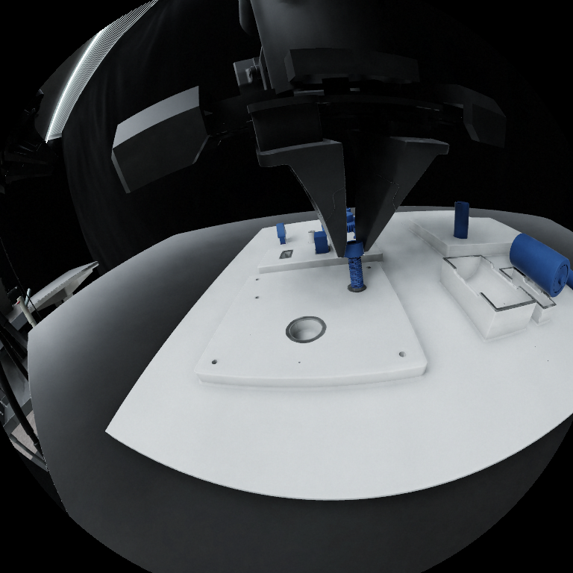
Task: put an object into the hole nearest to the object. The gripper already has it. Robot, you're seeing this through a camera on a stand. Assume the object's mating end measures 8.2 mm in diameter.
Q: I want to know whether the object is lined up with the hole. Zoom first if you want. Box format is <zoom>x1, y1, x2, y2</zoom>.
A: <zoom>310, 230, 410, 330</zoom>
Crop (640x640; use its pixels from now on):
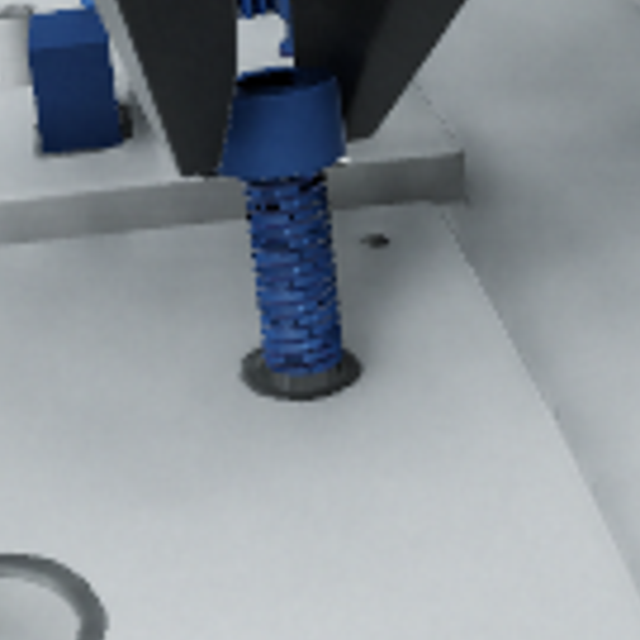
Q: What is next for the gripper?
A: Swing the object's top 4° right and 7° toward the camera, pivoting on its leading end. Shift the object 5 mm away from the camera. Then slide it straight in.
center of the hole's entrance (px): (299, 369)
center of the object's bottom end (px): (303, 358)
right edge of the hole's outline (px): (341, 367)
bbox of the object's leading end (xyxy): [263, 342, 343, 376]
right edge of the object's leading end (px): (344, 354)
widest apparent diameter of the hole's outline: 83 px
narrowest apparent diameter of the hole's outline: 43 px
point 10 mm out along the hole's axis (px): (295, 282)
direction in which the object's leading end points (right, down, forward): [0.22, 0.91, 0.34]
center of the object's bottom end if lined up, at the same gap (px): (298, 336)
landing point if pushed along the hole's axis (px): (304, 391)
